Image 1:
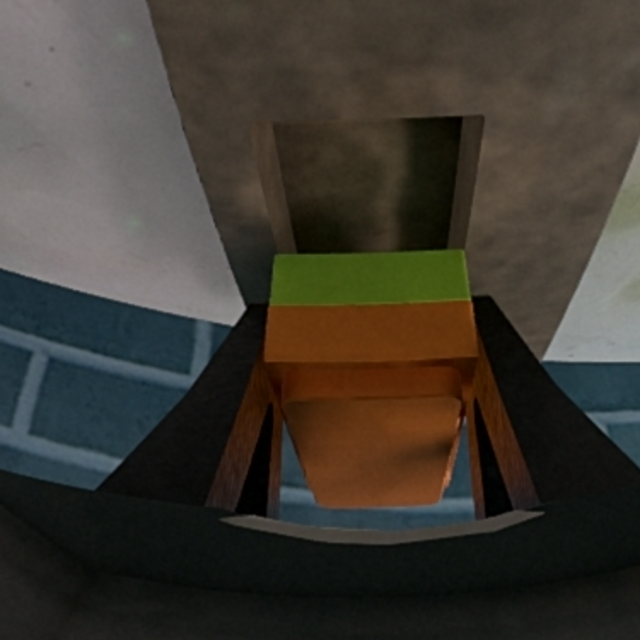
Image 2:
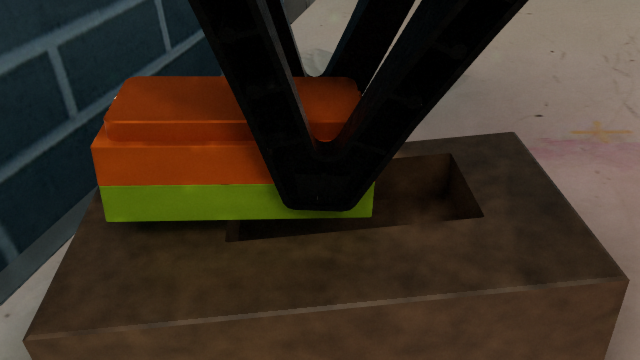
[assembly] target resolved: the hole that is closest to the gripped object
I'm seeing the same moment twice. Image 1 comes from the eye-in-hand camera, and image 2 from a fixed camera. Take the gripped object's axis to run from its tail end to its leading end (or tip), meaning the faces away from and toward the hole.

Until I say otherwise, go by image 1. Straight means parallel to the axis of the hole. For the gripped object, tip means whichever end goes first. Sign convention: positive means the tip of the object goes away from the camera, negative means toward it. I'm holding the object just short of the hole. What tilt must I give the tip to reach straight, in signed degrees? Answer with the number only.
-6

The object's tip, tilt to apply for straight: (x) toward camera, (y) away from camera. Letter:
x

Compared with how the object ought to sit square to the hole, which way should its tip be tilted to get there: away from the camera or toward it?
Toward it

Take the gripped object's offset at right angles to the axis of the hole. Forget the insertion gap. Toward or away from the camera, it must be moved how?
Toward the camera

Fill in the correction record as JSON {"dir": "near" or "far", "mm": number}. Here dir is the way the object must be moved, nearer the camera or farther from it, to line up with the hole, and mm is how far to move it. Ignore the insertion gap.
{"dir": "near", "mm": 27}

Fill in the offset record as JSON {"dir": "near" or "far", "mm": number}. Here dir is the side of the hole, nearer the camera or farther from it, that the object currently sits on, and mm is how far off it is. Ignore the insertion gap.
{"dir": "far", "mm": 27}
